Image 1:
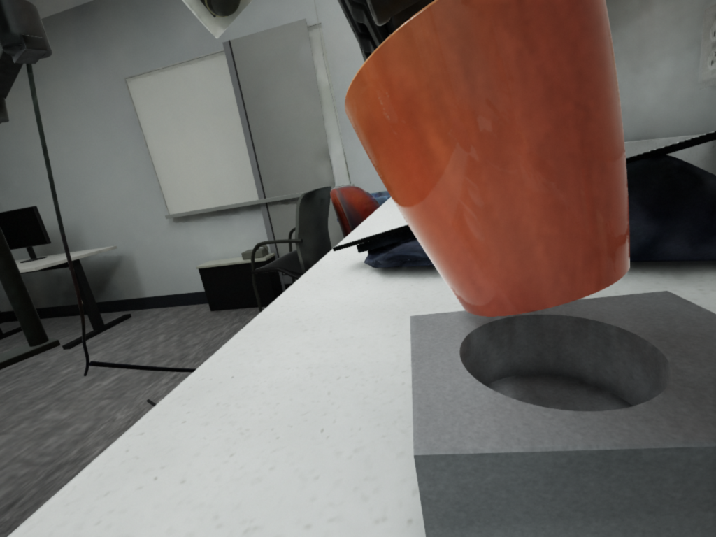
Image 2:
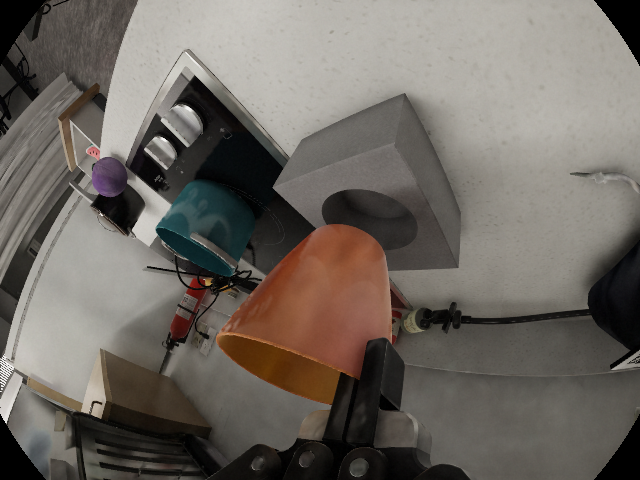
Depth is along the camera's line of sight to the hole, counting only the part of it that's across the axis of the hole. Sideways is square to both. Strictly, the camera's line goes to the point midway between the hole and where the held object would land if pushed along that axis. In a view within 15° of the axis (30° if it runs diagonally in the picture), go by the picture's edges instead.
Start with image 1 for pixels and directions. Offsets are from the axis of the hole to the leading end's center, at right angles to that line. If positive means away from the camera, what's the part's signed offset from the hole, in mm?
-7.4 mm
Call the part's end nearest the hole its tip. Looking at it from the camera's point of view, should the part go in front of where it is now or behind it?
behind
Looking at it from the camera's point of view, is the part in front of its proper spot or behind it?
front
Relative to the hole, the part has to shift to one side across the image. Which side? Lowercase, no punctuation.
right
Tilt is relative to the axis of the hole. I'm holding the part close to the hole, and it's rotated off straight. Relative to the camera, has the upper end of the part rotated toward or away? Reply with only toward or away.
away
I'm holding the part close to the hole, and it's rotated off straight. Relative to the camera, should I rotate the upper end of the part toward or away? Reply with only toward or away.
toward
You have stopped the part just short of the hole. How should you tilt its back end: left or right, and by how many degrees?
Right, 16°
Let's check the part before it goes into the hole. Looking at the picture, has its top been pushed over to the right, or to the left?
Left
